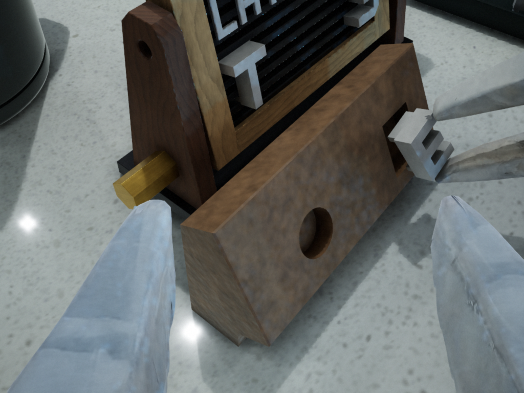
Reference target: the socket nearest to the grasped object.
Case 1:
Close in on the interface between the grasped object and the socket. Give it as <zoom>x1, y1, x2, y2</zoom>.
<zoom>350, 80, 500, 230</zoom>
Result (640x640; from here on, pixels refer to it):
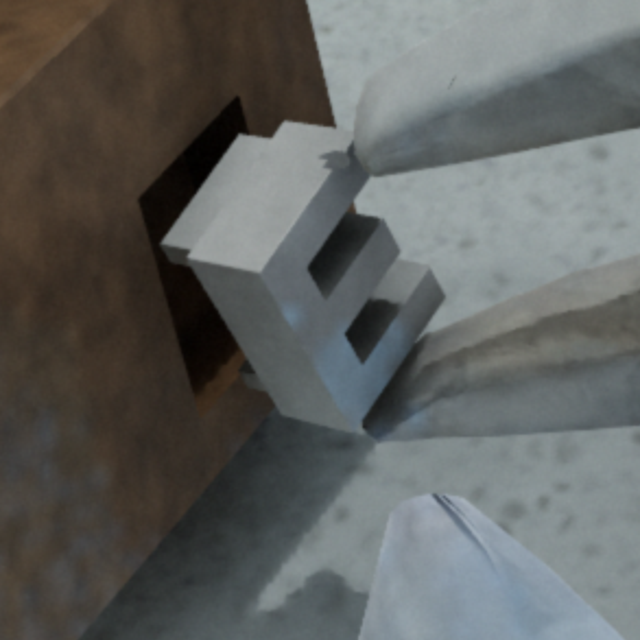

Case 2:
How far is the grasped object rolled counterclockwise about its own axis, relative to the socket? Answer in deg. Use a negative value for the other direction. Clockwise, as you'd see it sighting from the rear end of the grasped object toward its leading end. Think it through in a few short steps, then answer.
Across its leading end, its midline runs from [203, 318] to [281, 208]
Matched to the socket, that would run from [196, 301] to [287, 224]
So it's rolled about 17° counterclockwise
So: 17

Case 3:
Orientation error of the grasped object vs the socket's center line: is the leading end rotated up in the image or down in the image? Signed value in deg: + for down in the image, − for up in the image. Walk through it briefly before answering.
Leading end at [242, 262]
10 mm back along its center line: [308, 276]
If it were straight, that would be at [315, 268]
The difference has a component of 8.2 px down in the image
At about 8.39 px/mm, that's 8.2 / 8.39 = 1.0 mm
Its rear end leans asin(1.0 / 10) = 6° that way, so its leading end points up in the image
So: -6

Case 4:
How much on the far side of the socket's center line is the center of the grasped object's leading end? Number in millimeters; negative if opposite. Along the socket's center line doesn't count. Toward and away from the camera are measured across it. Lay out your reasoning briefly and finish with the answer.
Leading end at [242, 262], socket at [219, 257]
Gap along the axis ≈ 3.6 mm
Pushed straight in, it lands at [217, 260]
Its miss has a component of 2.1 px closer to the camera
Scale that way ≈ 4.35 px/mm
Offset = 2.1 / 4.35 = 0.5 mm
So: -0.5

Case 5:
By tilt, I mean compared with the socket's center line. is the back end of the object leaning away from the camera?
no

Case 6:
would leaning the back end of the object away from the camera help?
yes

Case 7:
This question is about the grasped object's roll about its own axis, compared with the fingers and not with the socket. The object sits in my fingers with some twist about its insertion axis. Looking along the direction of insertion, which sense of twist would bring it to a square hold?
Clockwise

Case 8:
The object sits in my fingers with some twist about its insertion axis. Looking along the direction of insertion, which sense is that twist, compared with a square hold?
Counterclockwise

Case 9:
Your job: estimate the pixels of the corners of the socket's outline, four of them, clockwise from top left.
[238, 93], [294, 311], [200, 419], [137, 198]

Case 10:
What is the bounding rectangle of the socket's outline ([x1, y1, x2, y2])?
[137, 93, 294, 419]

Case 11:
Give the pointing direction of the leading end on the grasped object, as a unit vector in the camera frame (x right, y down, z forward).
[-0.61, -0.23, 0.76]

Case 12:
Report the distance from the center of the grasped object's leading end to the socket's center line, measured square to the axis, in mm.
0.6 mm
